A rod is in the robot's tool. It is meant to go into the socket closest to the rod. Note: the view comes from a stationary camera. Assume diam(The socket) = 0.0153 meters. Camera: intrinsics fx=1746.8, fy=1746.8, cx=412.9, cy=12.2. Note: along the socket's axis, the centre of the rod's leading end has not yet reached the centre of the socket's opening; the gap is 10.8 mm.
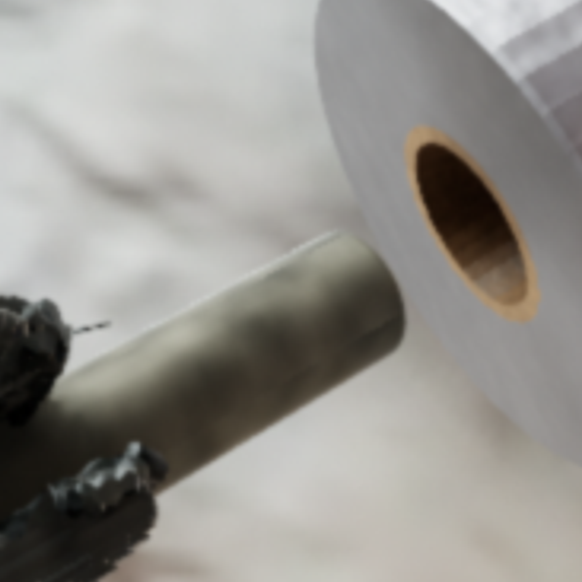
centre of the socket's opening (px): [469, 224]
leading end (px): [364, 290]
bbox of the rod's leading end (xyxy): [320, 227, 410, 352]
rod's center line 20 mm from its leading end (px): [160, 405]
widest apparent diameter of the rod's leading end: 136 px
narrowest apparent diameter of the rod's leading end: 70 px
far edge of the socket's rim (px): [442, 241]
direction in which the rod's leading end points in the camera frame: [0.73, -0.33, 0.60]
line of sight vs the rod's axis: 58.8 degrees
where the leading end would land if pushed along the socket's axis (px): [471, 225]
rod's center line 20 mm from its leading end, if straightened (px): [147, 421]
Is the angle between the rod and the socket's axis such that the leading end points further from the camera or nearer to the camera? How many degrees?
14.0 degrees further
